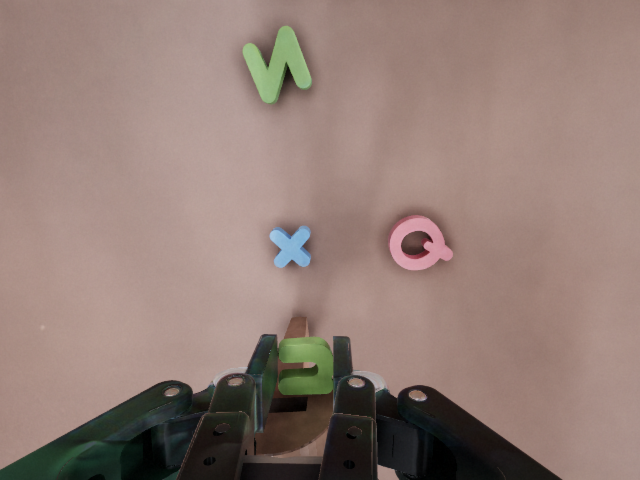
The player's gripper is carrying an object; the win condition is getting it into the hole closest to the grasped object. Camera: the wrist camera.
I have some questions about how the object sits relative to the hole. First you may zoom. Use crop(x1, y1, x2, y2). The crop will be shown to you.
crop(190, 240, 420, 470)
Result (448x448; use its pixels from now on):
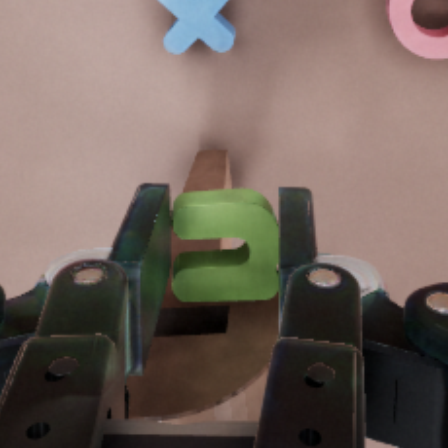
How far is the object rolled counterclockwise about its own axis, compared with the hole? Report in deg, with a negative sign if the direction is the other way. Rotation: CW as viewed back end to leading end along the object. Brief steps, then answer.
Across its leading end, its midline runs from (181, 297) to (275, 289)
Matched to the hole, that would run from (182, 293) to (275, 293)
So it's rolled about 9° counterclockwise
So: 9
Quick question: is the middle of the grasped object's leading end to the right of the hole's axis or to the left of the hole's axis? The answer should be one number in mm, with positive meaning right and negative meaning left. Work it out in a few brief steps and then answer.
Leading end at (228, 293), hole at (173, 321)
Gap along the axis ≈ 5.7 mm
Pushed straight in, it lands at (231, 314)
Its miss has a component of 58.3 px right
Scale that way ≈ 4.39 px/mm
Offset = 58.3 / 4.39 = 13.3 mm
So: 13.3
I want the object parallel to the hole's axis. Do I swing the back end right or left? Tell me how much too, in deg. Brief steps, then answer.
Leading end at (228, 293)
20 mm back along its center line: (224, 209)
If it were straight, that would be at (218, 216)
The difference has a component of 7.6 px right
At about 4.51 px/mm, that's 7.6 / 4.51 = 1.7 mm
Its back end leans asin(1.7 / 20) = 5° that way, so its leading end points left
So: 5° left
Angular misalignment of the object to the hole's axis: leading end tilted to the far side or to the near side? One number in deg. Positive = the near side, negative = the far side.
8
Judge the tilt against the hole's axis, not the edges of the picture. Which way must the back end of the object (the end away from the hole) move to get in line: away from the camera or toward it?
Toward it
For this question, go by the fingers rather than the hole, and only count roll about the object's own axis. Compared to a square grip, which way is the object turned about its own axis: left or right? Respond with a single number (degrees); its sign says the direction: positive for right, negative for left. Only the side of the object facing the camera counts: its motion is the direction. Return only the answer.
6
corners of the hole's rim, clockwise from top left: (124, 310), (229, 305), (226, 333), (115, 338)
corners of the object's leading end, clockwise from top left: (182, 288), (272, 280), (277, 299), (181, 308)
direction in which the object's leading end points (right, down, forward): [0.04, 0.99, 0.12]
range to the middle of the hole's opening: 17.9 cm
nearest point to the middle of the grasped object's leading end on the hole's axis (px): (170, 300)
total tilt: 10°
